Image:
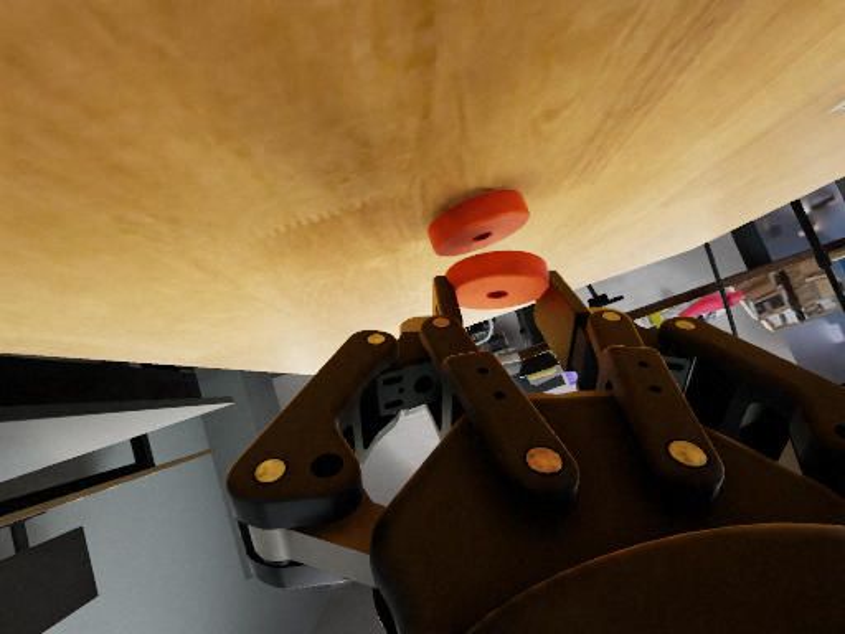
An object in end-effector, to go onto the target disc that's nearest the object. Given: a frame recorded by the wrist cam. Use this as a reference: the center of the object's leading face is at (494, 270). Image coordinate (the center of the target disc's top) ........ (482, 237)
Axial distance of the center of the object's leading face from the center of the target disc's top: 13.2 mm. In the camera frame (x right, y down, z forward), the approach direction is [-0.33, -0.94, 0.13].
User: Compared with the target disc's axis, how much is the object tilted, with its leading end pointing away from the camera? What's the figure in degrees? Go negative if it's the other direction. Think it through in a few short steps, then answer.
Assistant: If it were straight, the object would be seen about 80° from end-on
It's seen about 68° from end-on
Its rear end leans 80 - 68 = 12° toward the camera, so its leading end points away from the camera
So: 12

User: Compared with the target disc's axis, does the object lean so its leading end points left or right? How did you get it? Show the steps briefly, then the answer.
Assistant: Leading end at (494, 270)
10 mm back along its center line: (497, 296)
If it were straight, that would be at (504, 295)
The difference has a component of 6.4 px left
At about 2.77 px/mm, that's 6.4 / 2.77 = 2.3 mm
Its rear end leans asin(2.3 / 10) = 13° that way, so its leading end points right
So: right

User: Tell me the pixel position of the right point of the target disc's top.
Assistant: (531, 217)

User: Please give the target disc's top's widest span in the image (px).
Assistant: 102 px

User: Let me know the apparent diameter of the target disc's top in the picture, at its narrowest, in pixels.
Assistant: 25 px

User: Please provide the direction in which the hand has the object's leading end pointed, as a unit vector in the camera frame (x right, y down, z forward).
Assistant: [-0.05, -0.96, 0.29]

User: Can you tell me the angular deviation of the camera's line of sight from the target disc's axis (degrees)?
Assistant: 76°

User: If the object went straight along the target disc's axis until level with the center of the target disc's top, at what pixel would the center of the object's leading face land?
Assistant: (482, 238)

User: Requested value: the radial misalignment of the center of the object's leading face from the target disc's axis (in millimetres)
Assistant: 1.9 mm
